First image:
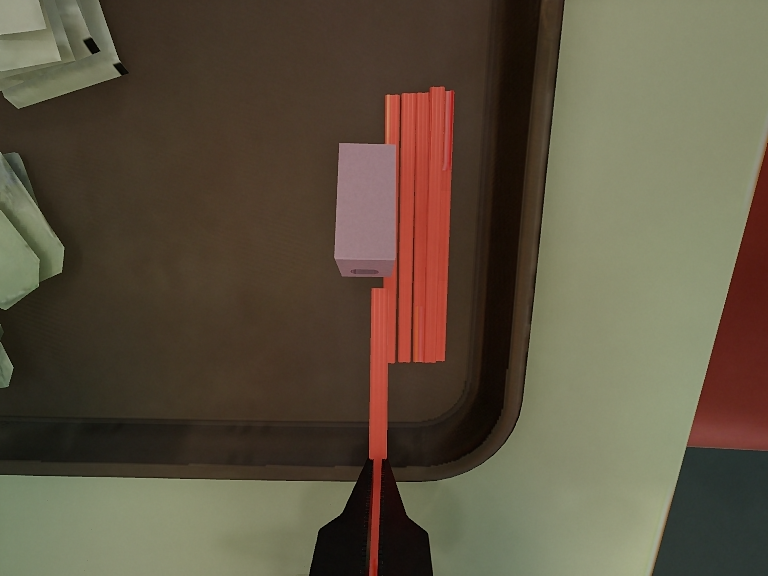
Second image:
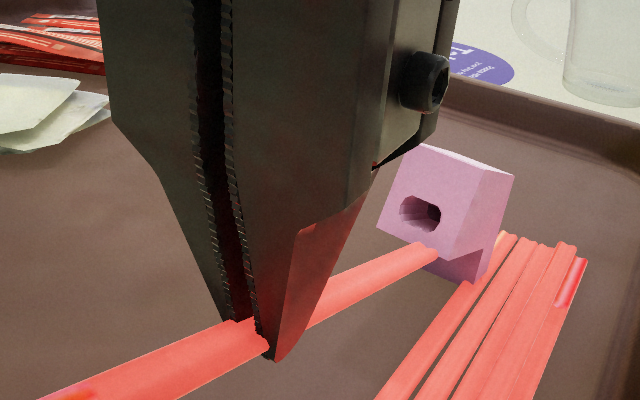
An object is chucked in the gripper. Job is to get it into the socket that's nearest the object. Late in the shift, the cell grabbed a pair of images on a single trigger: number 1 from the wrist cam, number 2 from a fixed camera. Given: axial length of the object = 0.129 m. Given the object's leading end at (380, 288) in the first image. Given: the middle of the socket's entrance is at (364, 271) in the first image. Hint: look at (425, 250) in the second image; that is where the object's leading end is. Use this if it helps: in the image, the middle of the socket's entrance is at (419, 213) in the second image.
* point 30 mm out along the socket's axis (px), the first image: (362, 353)
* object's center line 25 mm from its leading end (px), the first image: (379, 353)
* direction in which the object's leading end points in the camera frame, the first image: [0.01, -0.99, 0.13]
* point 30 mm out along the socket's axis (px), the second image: (374, 217)
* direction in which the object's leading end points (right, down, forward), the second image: [0.47, -0.08, 0.88]
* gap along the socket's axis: 0.0050 m
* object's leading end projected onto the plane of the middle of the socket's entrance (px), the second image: (431, 249)
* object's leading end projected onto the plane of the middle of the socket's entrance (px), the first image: (380, 276)
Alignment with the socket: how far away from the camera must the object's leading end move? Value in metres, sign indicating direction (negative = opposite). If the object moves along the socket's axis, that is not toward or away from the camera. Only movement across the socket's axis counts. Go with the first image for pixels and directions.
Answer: -0.0066
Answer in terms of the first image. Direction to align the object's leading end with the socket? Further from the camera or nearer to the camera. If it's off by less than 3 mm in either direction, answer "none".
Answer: nearer
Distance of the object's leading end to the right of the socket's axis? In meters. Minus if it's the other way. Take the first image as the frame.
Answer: 0.0060
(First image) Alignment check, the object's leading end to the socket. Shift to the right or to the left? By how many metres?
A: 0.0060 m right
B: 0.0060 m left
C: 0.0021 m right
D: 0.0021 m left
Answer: B
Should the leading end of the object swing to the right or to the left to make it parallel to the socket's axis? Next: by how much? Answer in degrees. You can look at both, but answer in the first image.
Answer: 0 deg
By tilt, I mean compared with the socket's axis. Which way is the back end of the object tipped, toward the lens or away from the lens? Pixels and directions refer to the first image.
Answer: Away from the lens
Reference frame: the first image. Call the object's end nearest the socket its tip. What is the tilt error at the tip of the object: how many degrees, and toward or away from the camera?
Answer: 5° toward the camera
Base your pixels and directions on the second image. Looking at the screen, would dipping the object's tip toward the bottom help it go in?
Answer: Yes
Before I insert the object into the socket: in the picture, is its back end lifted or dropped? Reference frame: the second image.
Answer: Dropped
